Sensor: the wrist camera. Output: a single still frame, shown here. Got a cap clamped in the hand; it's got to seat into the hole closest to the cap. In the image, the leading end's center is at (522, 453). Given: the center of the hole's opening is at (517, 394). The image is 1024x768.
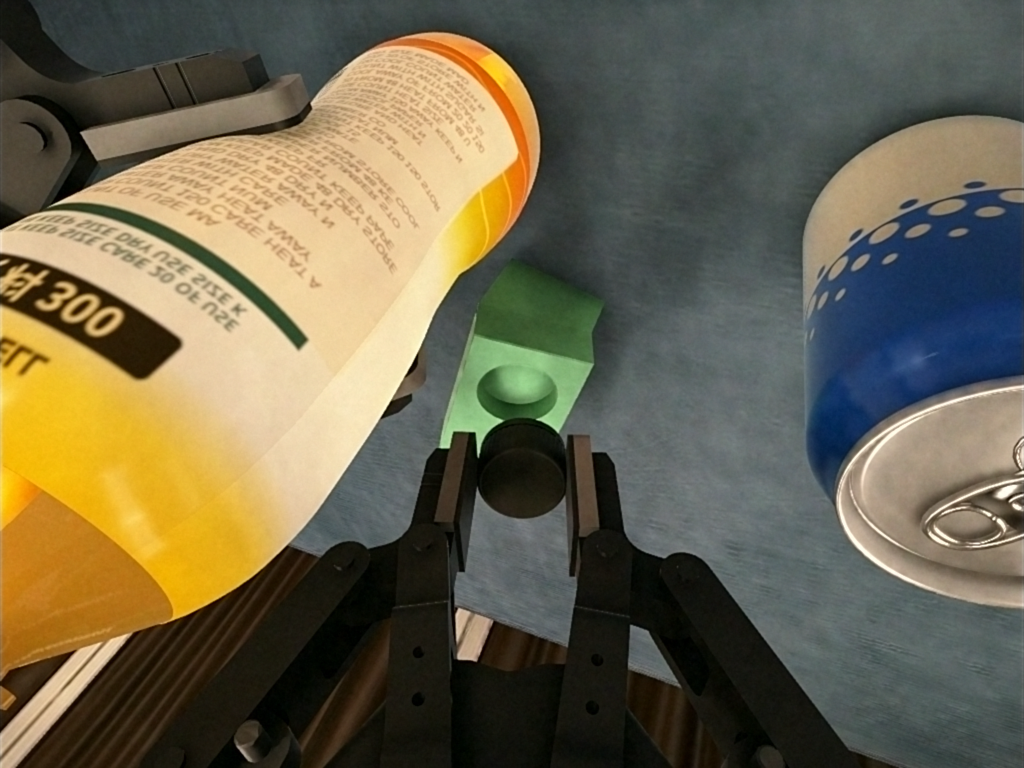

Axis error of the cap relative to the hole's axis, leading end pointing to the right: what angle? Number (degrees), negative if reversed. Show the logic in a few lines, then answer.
Leading end at (522, 453)
10 mm back along its center line: (522, 471)
If it were straight, that would be at (521, 477)
The difference has a component of 0.6 px to the right
At about 3.1 px/mm, that's 0.6 / 3.1 = 0.2 mm
Its tail end leans asin(0.2 / 10) = 1° that way, so its leading end points to the left
Answer: -1

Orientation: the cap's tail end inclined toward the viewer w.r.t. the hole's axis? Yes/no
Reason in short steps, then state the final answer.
Leading end at (522, 453)
10 mm back along its center line: (522, 471)
If it were straight, that would be at (521, 477)
The difference has a component of 4.9 px toward the viewer
At about 1.92 px/mm, that's 4.9 / 1.92 = 2.6 mm
Its tail end leans asin(2.6 / 10) = 15° that way, so its leading end points away from the viewer
Answer: yes

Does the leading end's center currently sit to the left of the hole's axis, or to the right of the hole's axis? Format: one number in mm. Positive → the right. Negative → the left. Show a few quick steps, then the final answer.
Leading end at (522, 453), hole at (517, 394)
Gap along the axis ≈ 30.2 mm
Pushed straight in, it lands at (525, 391)
Its miss has a component of 8.8 px to the right
Scale that way ≈ 2.65 px/mm
Offset = 8.8 / 2.65 = 3.3 mm
Answer: +3.3

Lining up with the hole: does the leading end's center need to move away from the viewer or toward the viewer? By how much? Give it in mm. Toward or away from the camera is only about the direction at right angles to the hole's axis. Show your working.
Leading end at (522, 453), hole at (517, 394)
Gap along the axis ≈ 30.2 mm
Pushed straight in, it lands at (525, 391)
Its miss has a component of 3.3 px toward the viewer
Scale that way ≈ 1.9 px/mm
Offset = 3.3 / 1.9 = 1.7 mm
Answer: away, 1.7 mm
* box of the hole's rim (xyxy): [476, 363, 557, 422]
